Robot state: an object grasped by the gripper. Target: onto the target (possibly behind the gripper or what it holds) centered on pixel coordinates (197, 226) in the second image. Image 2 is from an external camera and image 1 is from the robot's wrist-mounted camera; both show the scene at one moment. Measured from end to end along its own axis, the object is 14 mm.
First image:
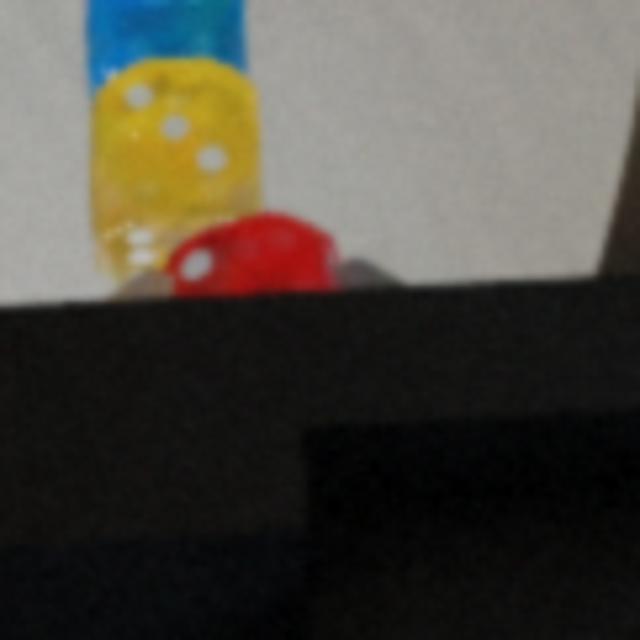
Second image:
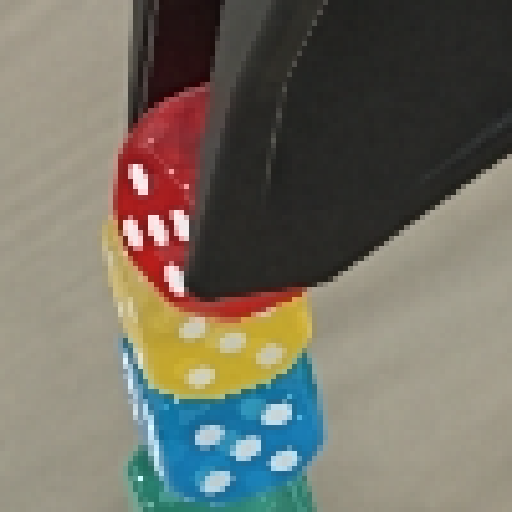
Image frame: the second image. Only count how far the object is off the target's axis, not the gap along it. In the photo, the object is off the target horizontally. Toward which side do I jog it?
The left side

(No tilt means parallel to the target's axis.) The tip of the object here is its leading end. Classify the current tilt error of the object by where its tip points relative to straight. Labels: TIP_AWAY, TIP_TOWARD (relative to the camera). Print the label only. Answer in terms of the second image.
TIP_TOWARD

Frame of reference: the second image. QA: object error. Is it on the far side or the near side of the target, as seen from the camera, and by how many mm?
Near side, 6.3 mm

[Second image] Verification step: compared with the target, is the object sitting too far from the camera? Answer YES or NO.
NO

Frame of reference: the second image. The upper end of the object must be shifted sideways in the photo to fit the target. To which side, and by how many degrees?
Left, 12°
